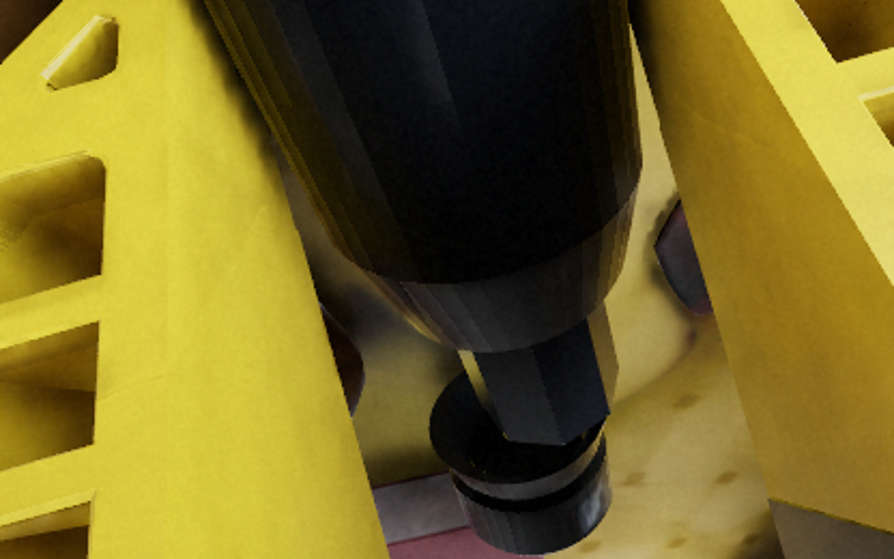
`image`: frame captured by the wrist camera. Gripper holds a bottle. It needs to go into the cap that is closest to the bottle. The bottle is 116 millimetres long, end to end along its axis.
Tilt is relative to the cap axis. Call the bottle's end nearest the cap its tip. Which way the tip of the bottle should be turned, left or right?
It should be turned to the left.

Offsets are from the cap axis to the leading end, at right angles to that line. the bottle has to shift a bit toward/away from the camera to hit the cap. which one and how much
away, 4 mm

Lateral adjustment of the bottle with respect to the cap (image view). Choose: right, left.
Left

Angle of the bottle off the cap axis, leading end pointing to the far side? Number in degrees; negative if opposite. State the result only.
0

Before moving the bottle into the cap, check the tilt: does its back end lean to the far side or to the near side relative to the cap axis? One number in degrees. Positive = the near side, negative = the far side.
0
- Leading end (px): [549, 387]
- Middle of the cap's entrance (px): [519, 412]
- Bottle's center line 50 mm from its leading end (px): [455, 74]
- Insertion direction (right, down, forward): [0.13, 0.69, 0.72]
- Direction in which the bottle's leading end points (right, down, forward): [0.20, 0.67, 0.72]
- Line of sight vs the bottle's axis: 38°
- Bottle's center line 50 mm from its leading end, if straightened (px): [492, 64]
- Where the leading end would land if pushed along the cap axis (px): [557, 430]
